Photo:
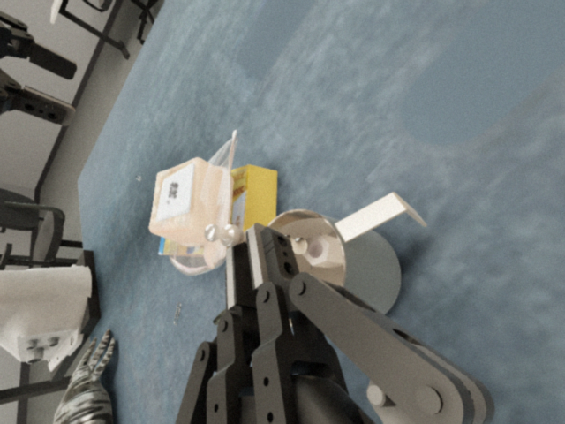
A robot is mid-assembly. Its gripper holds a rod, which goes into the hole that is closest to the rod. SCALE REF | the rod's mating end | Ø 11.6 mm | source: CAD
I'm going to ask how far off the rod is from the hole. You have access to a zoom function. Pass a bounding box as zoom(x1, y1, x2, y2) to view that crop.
zoom(250, 210, 350, 310)
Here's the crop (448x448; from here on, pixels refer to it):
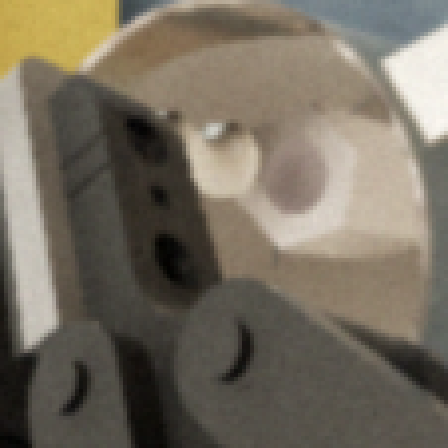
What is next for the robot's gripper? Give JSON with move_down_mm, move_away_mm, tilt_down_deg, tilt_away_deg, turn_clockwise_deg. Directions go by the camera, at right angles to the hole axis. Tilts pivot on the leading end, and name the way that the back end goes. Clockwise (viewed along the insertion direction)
{"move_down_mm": 0.4, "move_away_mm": -4.1, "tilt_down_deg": -1, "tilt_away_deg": 2, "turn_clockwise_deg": 0}
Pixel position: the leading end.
[230, 161]
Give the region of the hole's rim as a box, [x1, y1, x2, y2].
[263, 138, 328, 214]
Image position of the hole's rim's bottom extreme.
[288, 214]
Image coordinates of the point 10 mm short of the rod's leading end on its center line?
[193, 155]
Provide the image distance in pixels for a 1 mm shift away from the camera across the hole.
5.2
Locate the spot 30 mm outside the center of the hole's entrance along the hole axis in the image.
[184, 155]
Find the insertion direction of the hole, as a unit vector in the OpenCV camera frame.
[0.62, 0.21, 0.75]
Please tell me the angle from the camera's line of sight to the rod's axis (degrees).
34
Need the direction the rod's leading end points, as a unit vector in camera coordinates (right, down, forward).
[0.61, 0.18, 0.77]
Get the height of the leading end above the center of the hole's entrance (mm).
12.9
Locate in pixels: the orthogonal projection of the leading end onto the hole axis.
[250, 167]
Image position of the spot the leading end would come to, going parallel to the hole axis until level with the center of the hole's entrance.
[274, 169]
